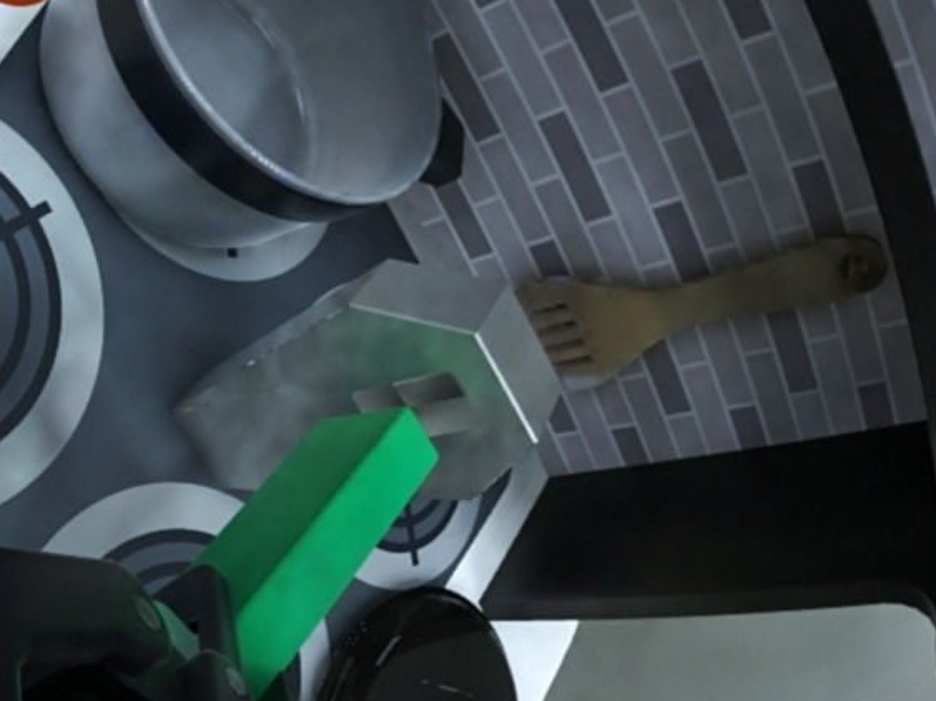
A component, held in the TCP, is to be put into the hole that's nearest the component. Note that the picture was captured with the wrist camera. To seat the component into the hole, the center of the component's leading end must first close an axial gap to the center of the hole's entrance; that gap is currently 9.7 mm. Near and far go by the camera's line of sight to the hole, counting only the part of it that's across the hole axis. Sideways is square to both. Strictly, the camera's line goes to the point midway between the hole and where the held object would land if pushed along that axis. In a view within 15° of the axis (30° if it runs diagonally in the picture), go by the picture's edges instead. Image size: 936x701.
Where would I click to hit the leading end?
[378, 436]
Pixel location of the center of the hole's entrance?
[414, 409]
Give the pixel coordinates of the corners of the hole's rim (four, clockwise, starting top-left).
[348, 393], [450, 369], [484, 427], [382, 444]
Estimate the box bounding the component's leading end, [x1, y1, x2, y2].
[318, 402, 442, 466]
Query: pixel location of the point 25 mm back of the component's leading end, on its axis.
[316, 513]
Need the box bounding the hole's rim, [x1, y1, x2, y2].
[348, 369, 484, 444]
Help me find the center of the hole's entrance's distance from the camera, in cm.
18.5 cm
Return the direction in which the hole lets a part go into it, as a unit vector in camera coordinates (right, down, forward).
[0.47, -0.60, 0.64]
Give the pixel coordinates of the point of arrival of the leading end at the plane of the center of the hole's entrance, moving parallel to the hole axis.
[397, 409]
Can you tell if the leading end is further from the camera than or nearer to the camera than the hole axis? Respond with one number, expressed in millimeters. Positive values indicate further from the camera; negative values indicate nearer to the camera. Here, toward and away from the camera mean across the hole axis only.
3.3
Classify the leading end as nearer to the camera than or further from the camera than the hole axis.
Further
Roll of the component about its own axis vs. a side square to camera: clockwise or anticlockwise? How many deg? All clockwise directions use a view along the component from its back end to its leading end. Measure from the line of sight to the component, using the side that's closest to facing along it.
Clockwise, 30°
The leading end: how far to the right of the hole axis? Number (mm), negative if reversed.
-3.3
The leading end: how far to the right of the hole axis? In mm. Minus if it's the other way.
-3.3
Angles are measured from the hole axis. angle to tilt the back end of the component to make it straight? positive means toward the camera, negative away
+3°
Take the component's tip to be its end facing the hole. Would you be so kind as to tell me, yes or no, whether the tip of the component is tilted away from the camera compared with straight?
No
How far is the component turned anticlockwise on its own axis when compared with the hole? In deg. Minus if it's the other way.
0
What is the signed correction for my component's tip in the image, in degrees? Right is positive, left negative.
-3°
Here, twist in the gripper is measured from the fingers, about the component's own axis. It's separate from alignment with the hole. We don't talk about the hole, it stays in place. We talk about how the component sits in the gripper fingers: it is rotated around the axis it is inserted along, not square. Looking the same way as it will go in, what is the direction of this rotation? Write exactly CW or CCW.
CW
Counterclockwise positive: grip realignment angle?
+3°
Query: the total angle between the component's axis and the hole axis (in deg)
4°
